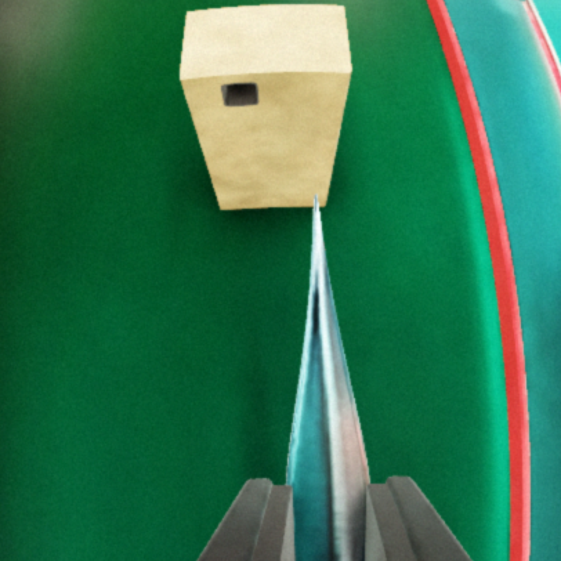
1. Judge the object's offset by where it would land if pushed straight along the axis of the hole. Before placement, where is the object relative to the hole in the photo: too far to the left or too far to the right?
It's too far to the right.

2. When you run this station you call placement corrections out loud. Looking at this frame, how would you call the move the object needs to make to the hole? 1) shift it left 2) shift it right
1

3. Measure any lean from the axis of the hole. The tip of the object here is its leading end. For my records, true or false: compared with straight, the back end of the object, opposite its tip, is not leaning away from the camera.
False

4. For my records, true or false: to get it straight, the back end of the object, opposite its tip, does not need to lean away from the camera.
True

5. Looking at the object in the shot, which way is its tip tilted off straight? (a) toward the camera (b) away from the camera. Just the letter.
a

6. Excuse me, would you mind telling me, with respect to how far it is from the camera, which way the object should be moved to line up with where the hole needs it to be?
Farther from the camera
